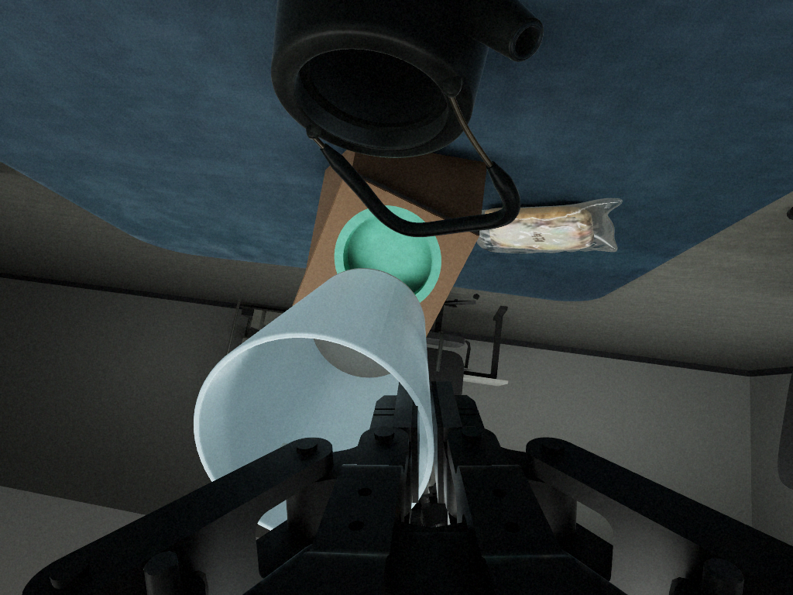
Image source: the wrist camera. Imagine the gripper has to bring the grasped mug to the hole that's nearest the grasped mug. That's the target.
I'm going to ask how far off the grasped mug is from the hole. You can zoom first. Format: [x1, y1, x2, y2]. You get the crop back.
[210, 130, 560, 480]
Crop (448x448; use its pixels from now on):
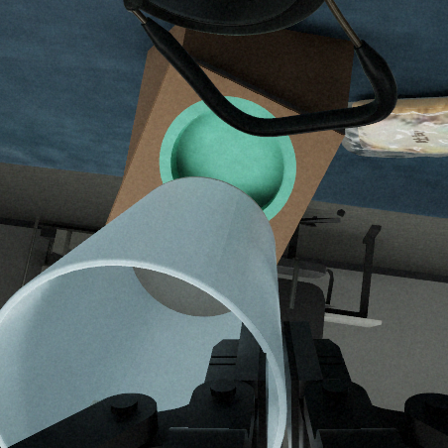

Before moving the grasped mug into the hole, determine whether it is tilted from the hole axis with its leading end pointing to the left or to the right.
left

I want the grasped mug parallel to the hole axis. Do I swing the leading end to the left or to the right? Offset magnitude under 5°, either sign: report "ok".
ok

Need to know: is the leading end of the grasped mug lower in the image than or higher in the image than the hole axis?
lower

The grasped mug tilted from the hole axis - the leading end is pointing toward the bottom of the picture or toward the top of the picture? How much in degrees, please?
0°

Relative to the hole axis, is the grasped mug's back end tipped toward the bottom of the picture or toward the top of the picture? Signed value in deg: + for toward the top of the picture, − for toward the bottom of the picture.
0

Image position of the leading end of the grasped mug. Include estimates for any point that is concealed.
(200, 249)

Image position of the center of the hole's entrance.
(226, 166)

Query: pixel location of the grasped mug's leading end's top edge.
(198, 175)

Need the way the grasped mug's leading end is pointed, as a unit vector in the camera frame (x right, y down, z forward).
[0.10, -0.30, 0.95]

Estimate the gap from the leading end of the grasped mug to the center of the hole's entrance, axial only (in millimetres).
93.2

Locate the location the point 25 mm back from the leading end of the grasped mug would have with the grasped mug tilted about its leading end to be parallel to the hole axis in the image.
(185, 272)

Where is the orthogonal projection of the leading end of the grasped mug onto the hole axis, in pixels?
(185, 215)

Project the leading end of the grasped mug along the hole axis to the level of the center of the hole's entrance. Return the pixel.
(236, 192)

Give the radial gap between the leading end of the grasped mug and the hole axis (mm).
15.7
